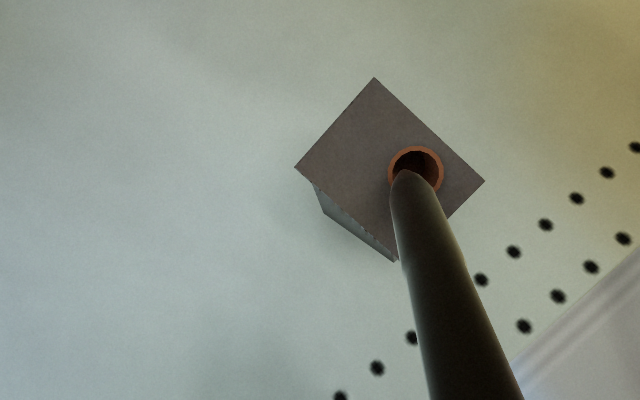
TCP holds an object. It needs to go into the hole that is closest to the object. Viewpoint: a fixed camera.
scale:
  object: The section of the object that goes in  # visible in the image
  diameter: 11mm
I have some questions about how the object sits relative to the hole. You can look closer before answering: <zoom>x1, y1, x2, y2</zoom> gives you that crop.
<zoom>340, 130, 460, 250</zoom>
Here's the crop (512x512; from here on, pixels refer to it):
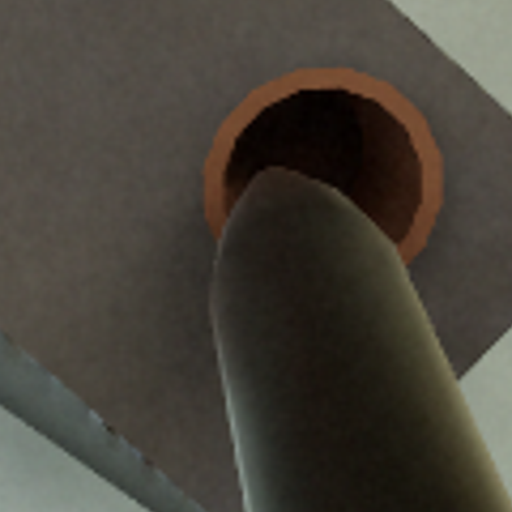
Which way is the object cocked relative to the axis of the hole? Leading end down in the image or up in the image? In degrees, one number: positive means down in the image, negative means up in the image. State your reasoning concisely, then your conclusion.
Leading end at (274, 189)
30 mm back along its center line: (339, 388)
If it were straight, that would be at (357, 269)
The difference has a component of 121.6 px down in the image
At about 19.42 px/mm, that's 121.6 / 19.42 = 6.3 mm
Its back end leans asin(6.3 / 30) = 12° that way, so its leading end points up in the image
Answer: -12
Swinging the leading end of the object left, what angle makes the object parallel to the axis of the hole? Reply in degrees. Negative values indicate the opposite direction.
+1
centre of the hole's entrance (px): (322, 186)
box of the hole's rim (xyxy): [223, 88, 421, 282]
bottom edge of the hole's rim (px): (318, 284)
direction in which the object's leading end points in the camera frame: [0.06, -0.39, 0.92]
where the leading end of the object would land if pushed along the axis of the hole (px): (268, 183)
